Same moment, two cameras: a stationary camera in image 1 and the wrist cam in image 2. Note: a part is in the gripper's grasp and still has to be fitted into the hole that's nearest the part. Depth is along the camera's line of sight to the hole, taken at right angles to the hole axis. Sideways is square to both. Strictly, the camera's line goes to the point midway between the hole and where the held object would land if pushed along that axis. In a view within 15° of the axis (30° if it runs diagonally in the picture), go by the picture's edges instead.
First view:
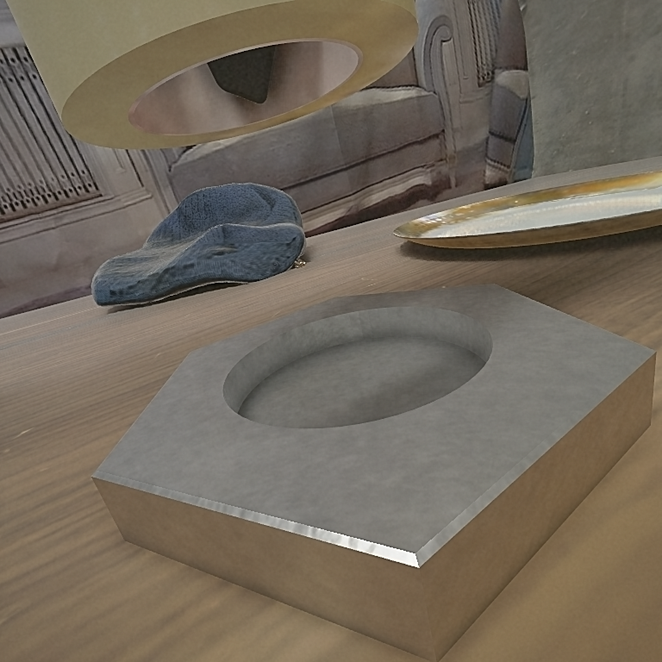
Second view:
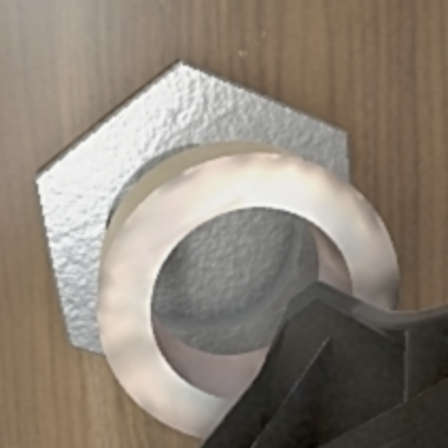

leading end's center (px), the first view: (249, 97)
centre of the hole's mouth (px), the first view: (351, 350)
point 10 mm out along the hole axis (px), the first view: (344, 315)
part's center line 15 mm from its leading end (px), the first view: (224, 11)
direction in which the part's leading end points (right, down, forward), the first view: [0.26, 0.91, 0.33]
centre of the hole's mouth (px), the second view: (205, 241)
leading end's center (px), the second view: (233, 274)
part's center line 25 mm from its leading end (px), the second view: (253, 306)
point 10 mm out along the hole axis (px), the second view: (208, 250)
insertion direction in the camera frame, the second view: [-0.21, -0.27, 0.94]
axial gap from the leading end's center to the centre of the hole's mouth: 62.2 mm
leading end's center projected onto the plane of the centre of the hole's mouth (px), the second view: (205, 212)
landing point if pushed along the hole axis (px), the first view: (316, 364)
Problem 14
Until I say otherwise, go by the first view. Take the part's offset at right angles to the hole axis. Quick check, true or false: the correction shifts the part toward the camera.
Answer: False
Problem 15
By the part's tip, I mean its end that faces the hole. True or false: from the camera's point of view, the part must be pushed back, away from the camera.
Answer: True
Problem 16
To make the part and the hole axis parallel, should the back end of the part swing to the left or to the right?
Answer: right
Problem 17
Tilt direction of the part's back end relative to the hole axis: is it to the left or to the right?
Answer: left
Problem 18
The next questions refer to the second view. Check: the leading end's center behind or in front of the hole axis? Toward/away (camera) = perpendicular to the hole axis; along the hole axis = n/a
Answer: in front
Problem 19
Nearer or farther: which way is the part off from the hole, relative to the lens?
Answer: Nearer
